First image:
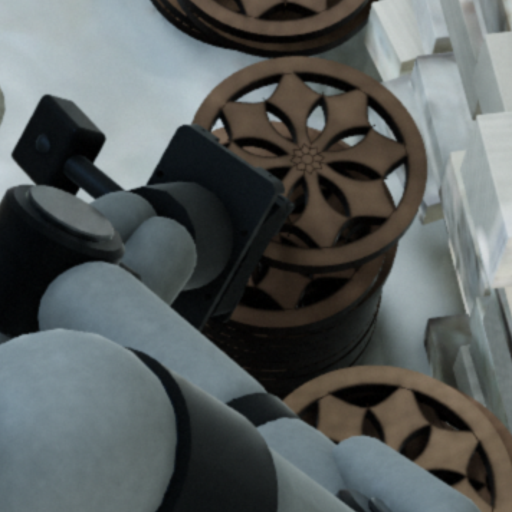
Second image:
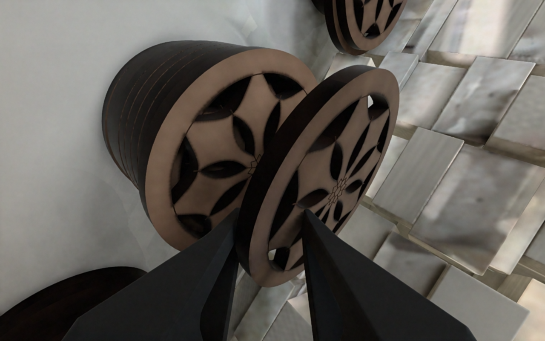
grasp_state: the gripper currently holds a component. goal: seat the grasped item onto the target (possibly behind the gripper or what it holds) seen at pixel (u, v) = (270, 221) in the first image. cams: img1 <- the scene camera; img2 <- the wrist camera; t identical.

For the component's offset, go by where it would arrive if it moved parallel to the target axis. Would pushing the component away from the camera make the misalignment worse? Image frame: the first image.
Yes

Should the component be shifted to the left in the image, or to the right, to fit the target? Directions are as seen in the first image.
It should be shifted to the left.

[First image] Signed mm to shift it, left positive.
12.9 mm

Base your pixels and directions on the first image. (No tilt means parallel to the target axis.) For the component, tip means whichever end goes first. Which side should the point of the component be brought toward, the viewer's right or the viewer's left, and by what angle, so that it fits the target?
The viewer's right, 2°

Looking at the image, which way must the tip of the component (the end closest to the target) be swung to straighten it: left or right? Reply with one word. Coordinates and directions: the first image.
right

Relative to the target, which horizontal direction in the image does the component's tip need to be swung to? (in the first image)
Right
